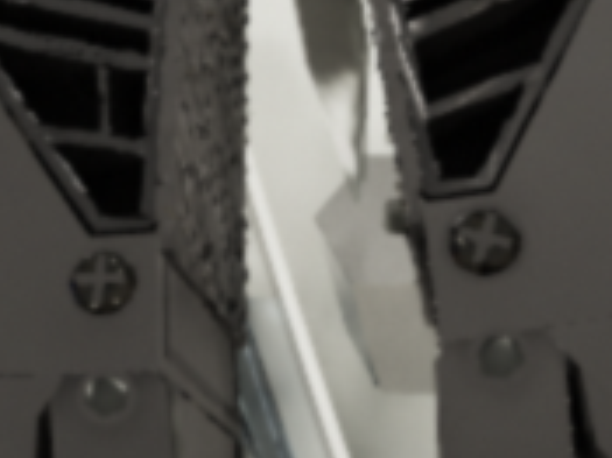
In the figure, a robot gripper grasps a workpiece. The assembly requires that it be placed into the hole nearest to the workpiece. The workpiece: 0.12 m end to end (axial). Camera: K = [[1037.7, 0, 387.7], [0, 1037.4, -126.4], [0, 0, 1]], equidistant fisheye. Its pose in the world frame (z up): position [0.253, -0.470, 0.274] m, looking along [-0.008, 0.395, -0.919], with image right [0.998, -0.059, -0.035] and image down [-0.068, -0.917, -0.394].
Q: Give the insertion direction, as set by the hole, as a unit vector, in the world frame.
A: [0.05, -0.51, -0.86]
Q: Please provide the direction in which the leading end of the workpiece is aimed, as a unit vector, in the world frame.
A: [0.02, -0.49, -0.87]
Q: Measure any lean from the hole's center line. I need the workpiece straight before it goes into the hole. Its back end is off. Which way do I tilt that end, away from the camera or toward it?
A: Away from the camera.
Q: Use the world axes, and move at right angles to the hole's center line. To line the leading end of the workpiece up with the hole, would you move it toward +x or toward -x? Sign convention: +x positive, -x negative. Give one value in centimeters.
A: 0.7
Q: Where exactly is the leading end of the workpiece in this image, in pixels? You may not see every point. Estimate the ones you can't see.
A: [360, 189]
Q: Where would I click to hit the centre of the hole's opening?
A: [404, 215]
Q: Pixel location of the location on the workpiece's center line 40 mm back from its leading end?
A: [334, 39]
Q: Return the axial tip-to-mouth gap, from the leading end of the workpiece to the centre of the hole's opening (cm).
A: 0.9 cm
